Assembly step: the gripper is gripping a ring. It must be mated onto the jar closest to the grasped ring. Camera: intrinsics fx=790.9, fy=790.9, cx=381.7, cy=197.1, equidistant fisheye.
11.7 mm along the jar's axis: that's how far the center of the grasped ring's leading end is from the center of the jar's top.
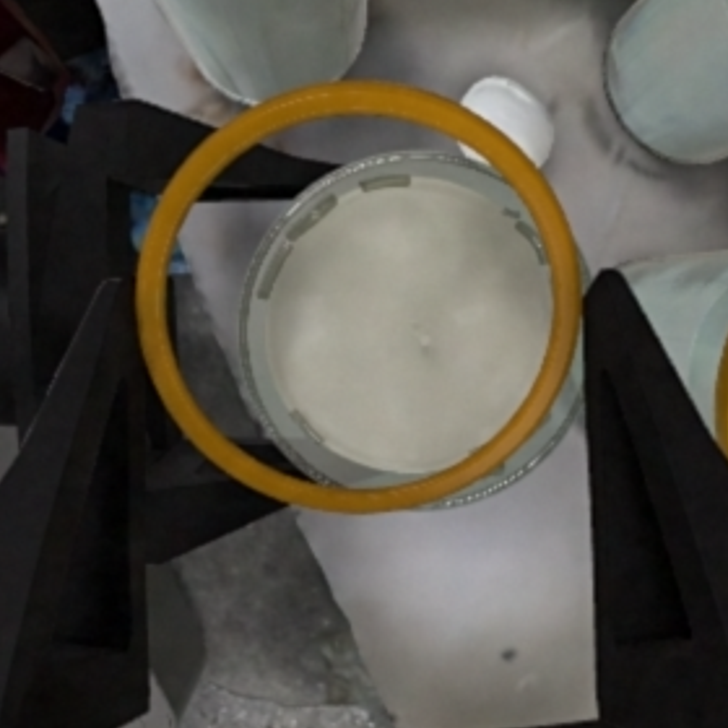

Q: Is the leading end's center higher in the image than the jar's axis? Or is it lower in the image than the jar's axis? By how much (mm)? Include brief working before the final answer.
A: Leading end at [359, 301], jar at [421, 333]
Gap along the axis ≈ 11.7 mm
Pushed straight on, it lands at [360, 300]
Its miss has a component of 33.5 px toward the top of the picture
Scale that way ≈ 5.32 px/mm
Offset = 33.5 / 5.32 = 6.3 mm
Final answer: 6.3 mm higher
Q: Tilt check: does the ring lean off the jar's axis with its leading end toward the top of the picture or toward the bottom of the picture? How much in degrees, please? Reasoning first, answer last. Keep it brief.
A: Leading end at [359, 301]
10 mm back along its center line: [359, 317]
If it were straight, that would be at [357, 303]
The difference has a component of 14.1 px toward the bottom of the picture
At about 6.23 px/mm, that's 14.1 / 6.23 = 2.3 mm
Its back end leans asin(2.3 / 10) = 13° that way, so its leading end points toward the top of the picture
Final answer: 13 deg up
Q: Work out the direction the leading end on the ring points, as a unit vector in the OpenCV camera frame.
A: [-0.03, -0.12, 0.99]
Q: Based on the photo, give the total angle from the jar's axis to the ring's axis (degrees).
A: 13
